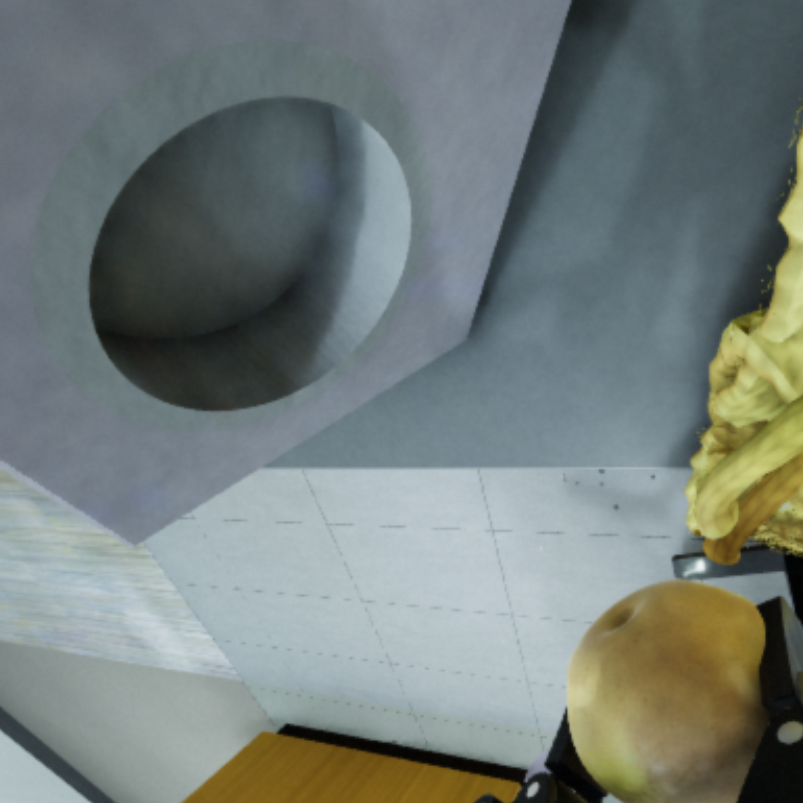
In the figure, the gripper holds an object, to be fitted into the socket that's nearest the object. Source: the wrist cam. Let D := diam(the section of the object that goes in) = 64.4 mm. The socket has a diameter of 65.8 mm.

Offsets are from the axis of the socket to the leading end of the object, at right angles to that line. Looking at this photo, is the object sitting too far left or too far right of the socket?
It's sitting too far right.
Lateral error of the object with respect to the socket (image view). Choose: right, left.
Right
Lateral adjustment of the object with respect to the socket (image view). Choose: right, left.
Left
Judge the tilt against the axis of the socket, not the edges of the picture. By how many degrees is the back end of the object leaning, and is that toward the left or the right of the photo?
6°, toward the left.
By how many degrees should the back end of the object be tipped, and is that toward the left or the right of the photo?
6°, toward the right.
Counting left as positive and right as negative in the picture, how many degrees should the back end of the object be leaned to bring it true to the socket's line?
-6°
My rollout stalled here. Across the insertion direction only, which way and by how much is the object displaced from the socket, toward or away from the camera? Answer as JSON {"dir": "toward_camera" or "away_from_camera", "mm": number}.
{"dir": "away_from_camera", "mm": 8.2}
